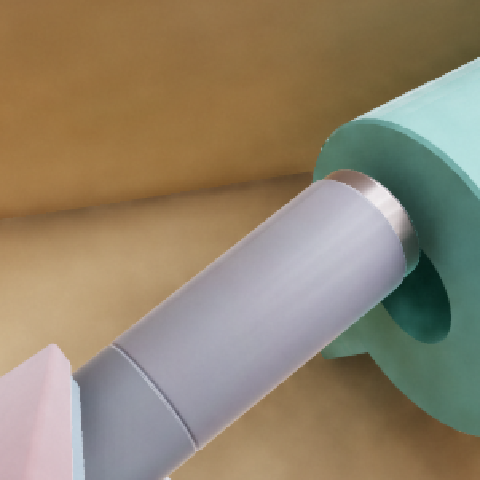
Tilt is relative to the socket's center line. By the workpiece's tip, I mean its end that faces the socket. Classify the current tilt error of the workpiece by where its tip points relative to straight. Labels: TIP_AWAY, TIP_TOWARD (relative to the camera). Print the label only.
TIP_AWAY
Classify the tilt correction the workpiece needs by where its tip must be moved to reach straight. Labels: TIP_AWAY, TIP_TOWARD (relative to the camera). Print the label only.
TIP_TOWARD
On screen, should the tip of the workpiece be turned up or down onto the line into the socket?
down
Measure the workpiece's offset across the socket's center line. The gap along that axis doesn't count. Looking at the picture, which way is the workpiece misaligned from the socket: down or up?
Up
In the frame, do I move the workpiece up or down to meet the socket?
down
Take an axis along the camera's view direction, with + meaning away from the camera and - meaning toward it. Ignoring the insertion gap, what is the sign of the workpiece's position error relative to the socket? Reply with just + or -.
-
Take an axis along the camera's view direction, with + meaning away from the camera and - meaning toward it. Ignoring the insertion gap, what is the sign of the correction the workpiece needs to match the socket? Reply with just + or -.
+
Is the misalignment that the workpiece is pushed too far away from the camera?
No
